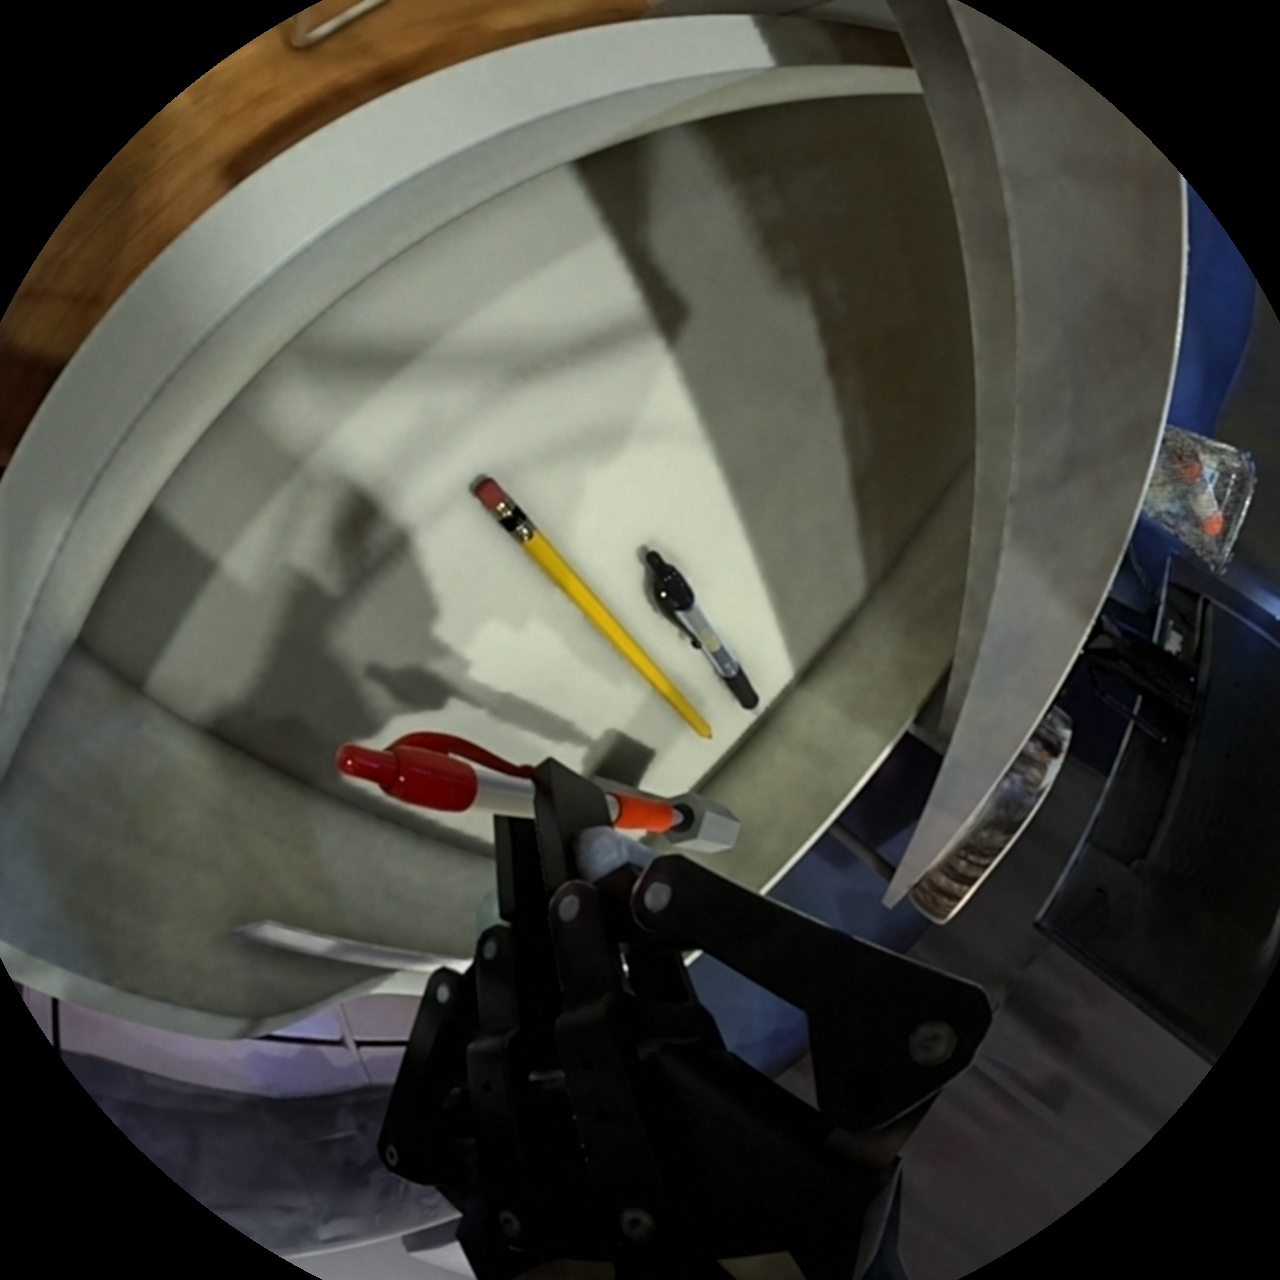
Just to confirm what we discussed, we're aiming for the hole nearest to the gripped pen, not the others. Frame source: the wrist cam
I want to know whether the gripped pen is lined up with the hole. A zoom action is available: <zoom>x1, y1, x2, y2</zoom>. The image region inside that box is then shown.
<zoom>610, 770, 710, 870</zoom>
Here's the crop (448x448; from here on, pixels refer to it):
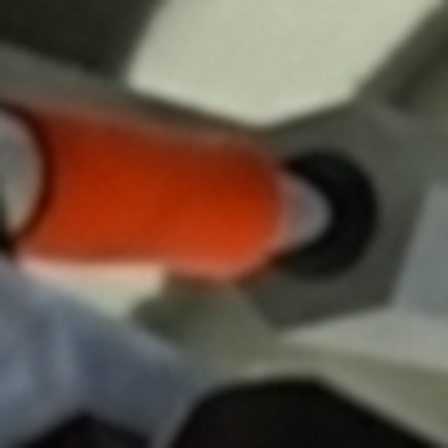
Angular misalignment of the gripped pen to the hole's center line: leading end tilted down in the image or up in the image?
up
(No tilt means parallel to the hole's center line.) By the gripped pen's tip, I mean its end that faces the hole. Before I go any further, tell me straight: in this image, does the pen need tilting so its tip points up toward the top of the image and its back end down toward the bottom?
No
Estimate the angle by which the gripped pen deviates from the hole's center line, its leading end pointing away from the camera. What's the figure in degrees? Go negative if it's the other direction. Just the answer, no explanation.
+5
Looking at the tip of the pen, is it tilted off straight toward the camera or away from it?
Away
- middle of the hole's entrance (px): (315, 215)
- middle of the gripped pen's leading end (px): (306, 214)
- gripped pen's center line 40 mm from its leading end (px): (93, 191)
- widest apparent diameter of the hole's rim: 139 px
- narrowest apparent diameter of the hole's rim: 123 px
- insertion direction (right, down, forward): [0.51, 0.44, 0.74]
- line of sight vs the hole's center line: 28°
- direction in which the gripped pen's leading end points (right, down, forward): [0.46, 0.36, 0.81]
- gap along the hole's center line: 1.4 mm
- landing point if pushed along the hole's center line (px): (313, 216)
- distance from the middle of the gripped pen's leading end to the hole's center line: 0.3 mm
